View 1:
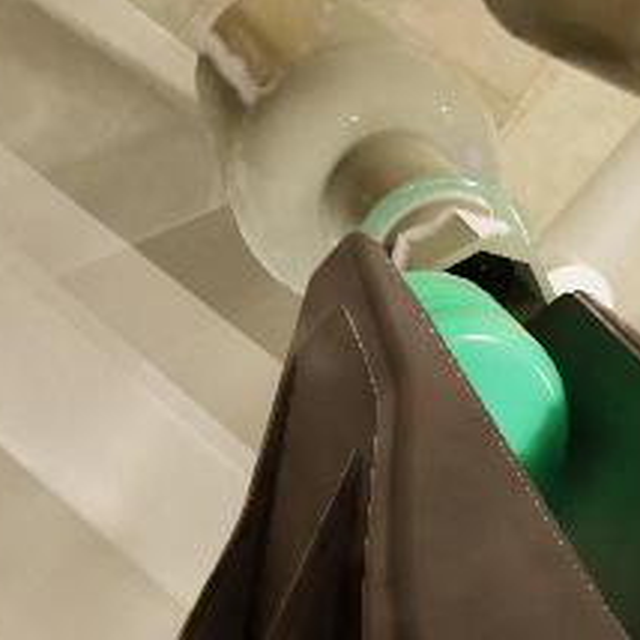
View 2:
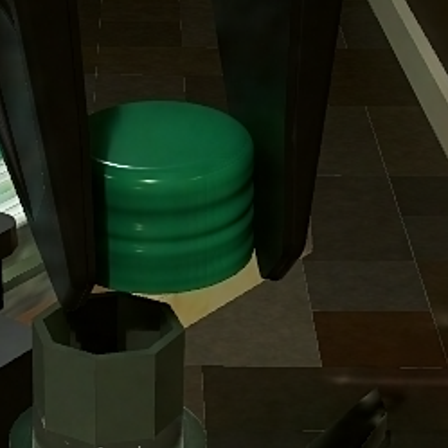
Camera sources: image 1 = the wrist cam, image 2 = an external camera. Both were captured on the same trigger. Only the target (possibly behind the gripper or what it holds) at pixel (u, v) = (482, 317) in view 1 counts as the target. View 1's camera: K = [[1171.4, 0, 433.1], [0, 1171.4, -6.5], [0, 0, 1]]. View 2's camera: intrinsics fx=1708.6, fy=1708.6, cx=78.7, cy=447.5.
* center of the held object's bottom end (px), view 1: (413, 379)
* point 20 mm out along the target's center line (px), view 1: (540, 390)
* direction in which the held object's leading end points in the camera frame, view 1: [-0.31, -0.09, 0.95]
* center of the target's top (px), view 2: (108, 324)
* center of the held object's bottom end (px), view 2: (157, 249)
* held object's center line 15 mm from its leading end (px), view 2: (156, 145)
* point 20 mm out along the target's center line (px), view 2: (108, 181)
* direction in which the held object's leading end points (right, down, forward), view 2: [0.04, 0.83, 0.56]
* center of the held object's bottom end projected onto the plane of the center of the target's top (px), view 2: (156, 294)
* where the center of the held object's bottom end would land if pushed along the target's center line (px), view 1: (399, 355)

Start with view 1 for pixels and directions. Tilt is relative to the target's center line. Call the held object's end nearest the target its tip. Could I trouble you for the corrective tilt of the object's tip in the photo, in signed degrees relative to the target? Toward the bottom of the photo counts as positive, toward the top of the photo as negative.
-2°

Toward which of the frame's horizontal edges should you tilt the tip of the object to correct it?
Toward the top edge

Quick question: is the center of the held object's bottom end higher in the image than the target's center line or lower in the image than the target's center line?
lower

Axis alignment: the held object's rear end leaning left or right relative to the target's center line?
right

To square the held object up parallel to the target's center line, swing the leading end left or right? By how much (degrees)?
right, 3°

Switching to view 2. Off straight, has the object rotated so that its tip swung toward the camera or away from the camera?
Away from the camera

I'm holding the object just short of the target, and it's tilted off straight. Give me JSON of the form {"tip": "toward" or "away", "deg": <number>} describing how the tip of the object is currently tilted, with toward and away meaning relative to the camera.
{"tip": "away", "deg": 3}
